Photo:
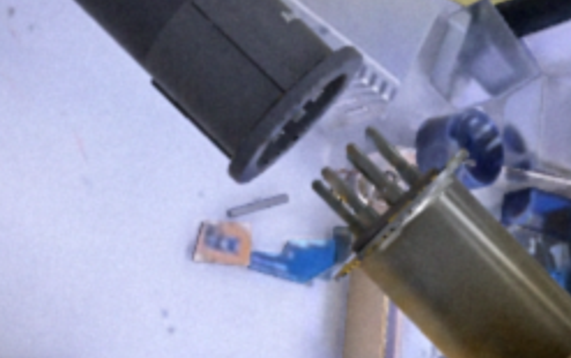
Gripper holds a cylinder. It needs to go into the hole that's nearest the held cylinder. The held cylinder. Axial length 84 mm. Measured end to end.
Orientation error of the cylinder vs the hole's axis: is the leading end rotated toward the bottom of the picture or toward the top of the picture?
Up
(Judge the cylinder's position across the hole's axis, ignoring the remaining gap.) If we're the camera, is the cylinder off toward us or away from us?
toward us
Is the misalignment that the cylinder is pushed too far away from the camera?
No
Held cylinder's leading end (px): [341, 154]
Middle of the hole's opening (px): [301, 121]
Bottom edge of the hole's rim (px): [257, 166]
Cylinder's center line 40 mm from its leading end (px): [518, 337]
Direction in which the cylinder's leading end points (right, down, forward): [-0.70, -0.72, -0.04]
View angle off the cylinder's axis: 86°
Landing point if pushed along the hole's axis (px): [296, 110]
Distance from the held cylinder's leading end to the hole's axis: 12 mm
